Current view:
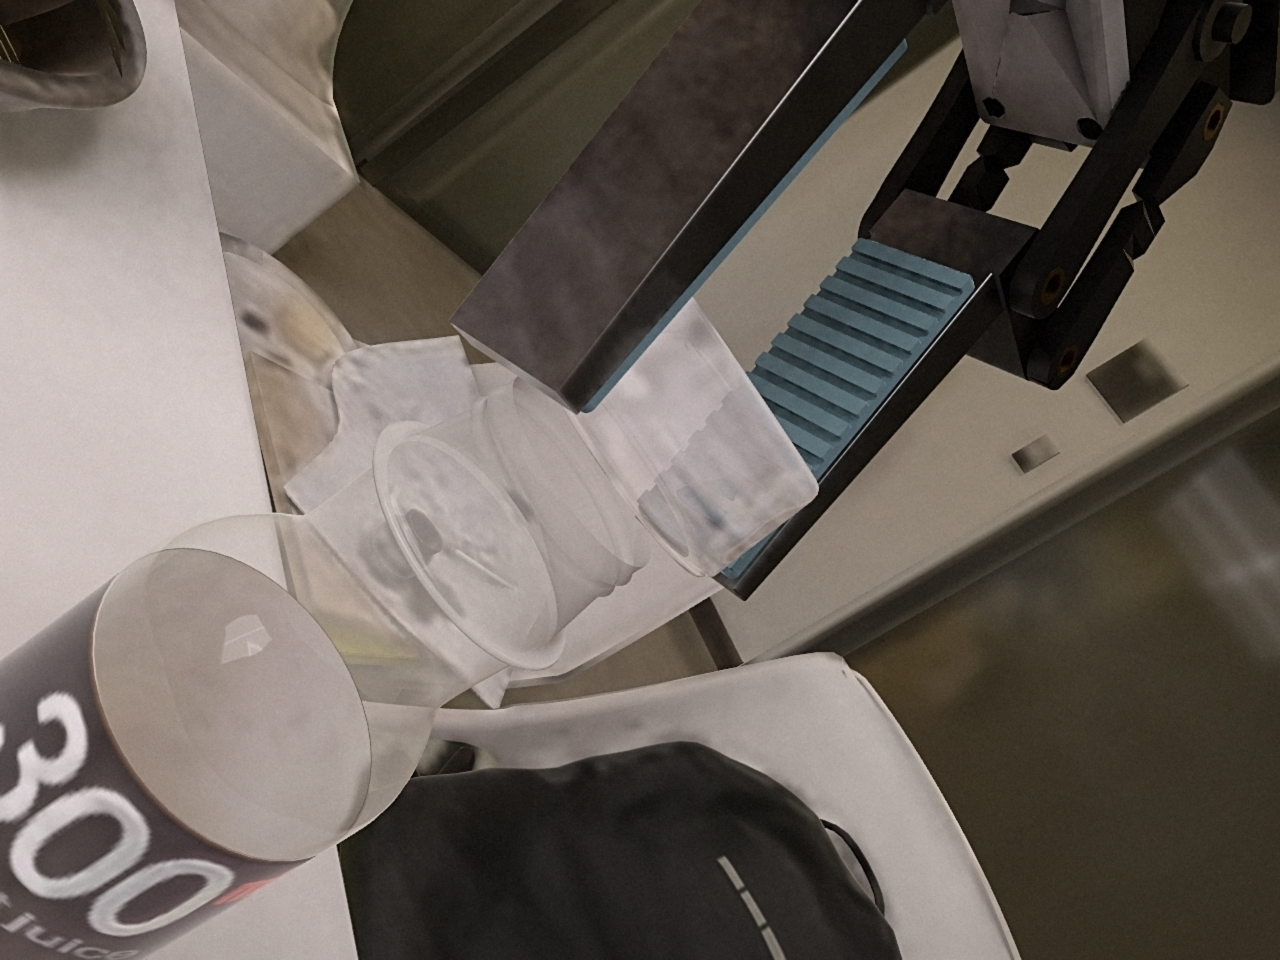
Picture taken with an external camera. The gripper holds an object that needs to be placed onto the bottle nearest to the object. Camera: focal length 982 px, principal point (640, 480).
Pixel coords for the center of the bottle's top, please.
(567, 481)
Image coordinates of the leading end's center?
(619, 453)
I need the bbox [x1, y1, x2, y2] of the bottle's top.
[491, 383, 636, 582]
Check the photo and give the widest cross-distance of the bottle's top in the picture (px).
236 px
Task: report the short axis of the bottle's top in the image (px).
69 px
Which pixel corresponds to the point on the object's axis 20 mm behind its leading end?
(739, 370)
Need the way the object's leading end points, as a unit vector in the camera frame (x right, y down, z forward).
[-0.82, 0.56, 0.13]
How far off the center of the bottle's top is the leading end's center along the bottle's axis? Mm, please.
8.8 mm
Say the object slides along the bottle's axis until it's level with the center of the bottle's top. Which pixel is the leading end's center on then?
(568, 487)
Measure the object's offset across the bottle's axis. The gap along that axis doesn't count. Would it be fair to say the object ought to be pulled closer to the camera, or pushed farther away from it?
pushed
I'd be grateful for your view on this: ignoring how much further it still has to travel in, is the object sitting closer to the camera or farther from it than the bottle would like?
closer
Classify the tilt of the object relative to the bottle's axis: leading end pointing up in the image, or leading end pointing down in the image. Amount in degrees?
down, 1°
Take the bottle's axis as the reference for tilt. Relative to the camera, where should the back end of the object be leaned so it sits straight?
Toward the camera
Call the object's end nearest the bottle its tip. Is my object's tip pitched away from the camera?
No.
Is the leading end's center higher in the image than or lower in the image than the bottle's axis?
lower
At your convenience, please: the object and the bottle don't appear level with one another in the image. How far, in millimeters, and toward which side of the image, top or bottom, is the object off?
Toward the bottom, 0.8 mm
